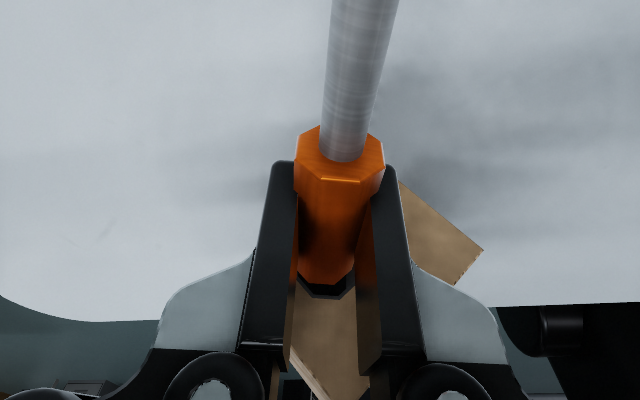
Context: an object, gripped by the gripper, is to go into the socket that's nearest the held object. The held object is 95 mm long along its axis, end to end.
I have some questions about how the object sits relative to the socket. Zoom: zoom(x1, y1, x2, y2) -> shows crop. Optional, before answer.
zoom(130, 40, 480, 390)
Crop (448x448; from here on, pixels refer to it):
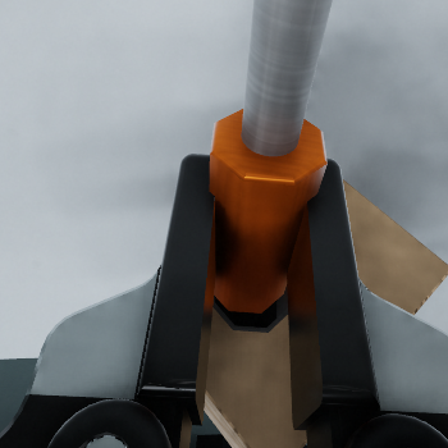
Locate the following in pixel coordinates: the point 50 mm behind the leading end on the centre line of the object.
[280, 71]
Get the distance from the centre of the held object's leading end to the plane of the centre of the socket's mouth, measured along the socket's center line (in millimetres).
9.9 mm
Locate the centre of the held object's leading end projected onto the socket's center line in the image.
[256, 274]
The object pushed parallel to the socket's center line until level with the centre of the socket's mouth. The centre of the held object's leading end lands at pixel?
[242, 295]
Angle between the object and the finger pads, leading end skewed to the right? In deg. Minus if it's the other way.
-2
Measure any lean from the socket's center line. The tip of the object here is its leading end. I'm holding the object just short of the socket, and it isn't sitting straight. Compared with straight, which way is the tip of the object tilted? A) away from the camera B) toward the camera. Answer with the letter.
B
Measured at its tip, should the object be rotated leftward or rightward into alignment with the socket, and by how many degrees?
Leftward, 2°
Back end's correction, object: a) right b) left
a
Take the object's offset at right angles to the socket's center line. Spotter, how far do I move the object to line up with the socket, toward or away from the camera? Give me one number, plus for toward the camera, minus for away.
-2.0 mm
